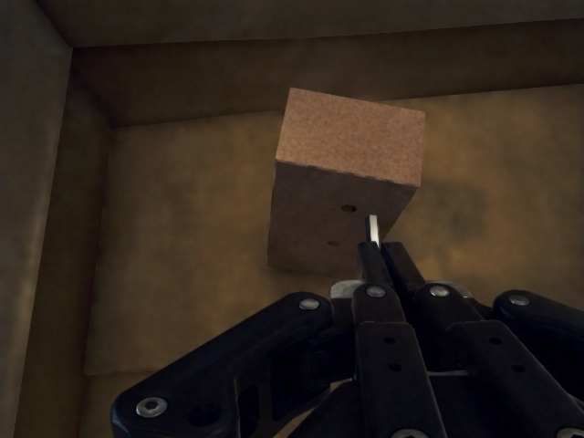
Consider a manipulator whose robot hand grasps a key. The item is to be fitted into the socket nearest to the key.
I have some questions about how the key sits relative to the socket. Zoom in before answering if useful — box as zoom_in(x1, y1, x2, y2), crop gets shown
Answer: zoom_in(340, 160, 450, 270)
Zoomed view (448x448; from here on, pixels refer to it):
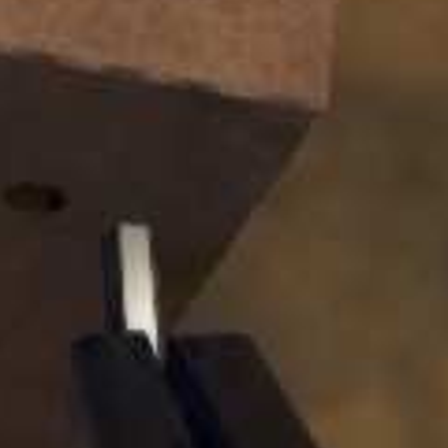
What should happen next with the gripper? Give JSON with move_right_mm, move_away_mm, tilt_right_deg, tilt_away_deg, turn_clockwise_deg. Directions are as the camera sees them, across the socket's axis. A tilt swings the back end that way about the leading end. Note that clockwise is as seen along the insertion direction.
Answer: {"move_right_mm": -9.5, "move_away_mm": 2.8, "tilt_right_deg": -8, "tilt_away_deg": 12, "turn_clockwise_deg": 0}
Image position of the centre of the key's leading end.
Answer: [128, 237]
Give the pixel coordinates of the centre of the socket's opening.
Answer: [34, 198]
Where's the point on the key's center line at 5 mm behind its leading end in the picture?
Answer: [131, 278]
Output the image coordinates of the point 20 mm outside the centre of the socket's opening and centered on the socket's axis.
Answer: [9, 382]
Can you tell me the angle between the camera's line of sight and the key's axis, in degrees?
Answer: 53°
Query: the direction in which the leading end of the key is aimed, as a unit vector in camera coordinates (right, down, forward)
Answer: [0.04, -0.80, 0.60]
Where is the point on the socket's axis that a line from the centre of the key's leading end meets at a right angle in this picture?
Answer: [29, 237]
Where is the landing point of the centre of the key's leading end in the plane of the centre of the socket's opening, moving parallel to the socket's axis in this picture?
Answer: [132, 196]
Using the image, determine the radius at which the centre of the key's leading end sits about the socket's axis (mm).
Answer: 9.9 mm
